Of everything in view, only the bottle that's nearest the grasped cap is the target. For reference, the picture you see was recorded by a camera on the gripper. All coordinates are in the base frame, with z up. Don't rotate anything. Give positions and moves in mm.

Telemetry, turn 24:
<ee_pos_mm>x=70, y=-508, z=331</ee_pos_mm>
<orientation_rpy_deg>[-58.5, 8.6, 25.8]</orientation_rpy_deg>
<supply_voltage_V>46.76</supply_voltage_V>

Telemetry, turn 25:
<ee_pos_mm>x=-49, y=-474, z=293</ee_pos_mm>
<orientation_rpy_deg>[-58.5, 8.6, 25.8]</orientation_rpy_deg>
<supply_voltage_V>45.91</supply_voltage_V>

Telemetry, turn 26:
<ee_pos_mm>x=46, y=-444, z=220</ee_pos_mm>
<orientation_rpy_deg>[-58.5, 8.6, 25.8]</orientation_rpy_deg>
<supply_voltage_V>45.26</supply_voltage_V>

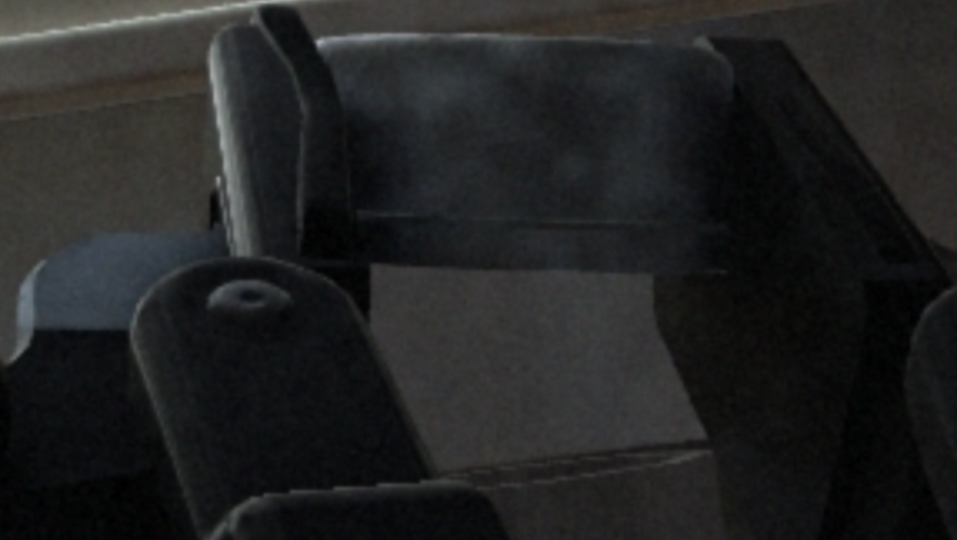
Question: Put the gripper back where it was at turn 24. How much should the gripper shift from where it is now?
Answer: x=24, y=-64, z=111

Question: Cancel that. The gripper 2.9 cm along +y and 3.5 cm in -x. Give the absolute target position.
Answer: x=11, y=-415, z=220
